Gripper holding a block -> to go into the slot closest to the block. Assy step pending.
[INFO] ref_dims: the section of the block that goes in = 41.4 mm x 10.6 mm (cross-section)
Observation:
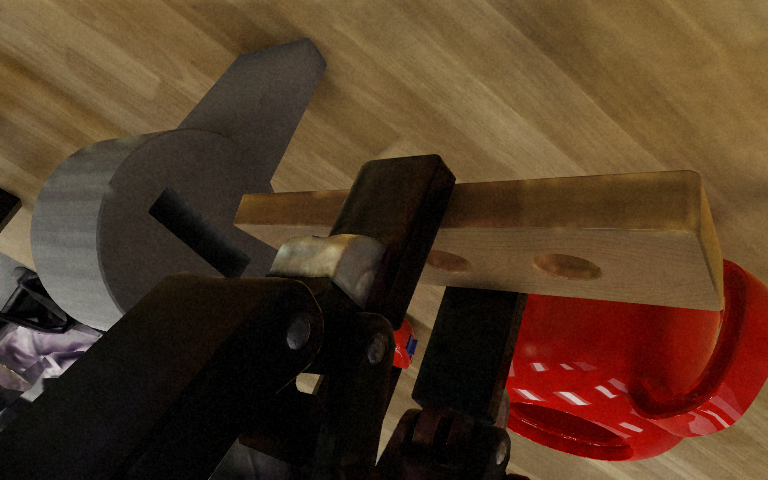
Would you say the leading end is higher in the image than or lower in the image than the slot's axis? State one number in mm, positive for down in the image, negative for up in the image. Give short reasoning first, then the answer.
Leading end at (282, 237), slot at (203, 237)
Gap along the axis ≈ 33.0 mm
Pushed straight in, it lands at (214, 236)
Its miss has a component of 2.0 px up in the image
Scale that way ≈ 2.99 px/mm
Offset = 2.0 / 2.99 = 0.7 mm
Final answer: -0.7
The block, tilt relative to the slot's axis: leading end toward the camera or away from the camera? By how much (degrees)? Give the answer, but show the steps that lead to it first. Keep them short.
Leading end at (282, 237)
50 mm back along its center line: (420, 240)
If it were straight, that would be at (421, 241)
The difference has a component of 1.0 px toward the camera
At about 2.15 px/mm, that's 1.0 / 2.15 = 0.5 mm
Its rear end leans asin(0.5 / 50) = 1° that way, so its leading end points away from the camera
Final answer: away, 1°
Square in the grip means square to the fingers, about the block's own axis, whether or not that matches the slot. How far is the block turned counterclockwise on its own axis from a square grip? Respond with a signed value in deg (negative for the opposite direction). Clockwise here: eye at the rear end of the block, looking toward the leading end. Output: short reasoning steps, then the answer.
Across its leading end, its midline runs from (278, 252) to (287, 223)
Square in the fingers, that would run from (276, 251) to (289, 224)
So it's rolled about 10° counterclockwise
Final answer: 10
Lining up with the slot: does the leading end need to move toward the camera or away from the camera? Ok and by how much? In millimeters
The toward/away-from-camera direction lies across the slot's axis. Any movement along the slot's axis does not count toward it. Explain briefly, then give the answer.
Leading end at (282, 237), slot at (203, 237)
Gap along the axis ≈ 33.0 mm
Pushed straight in, it lands at (214, 236)
Its miss has a component of 10.3 px away from the camera
Scale that way ≈ 2.49 px/mm
Offset = 10.3 / 2.49 = 4.1 mm
Final answer: toward, 4.1 mm
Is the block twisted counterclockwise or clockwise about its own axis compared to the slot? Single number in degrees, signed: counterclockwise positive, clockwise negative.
13
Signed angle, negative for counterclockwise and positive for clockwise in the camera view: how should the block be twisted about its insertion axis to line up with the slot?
13°
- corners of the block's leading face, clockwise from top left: (240, 193), (327, 247), (319, 275), (228, 224)
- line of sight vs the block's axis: 43°
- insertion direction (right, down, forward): [-0.80, -0.02, 0.59]
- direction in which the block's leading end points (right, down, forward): [-0.80, -0.02, 0.60]
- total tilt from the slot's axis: 1°
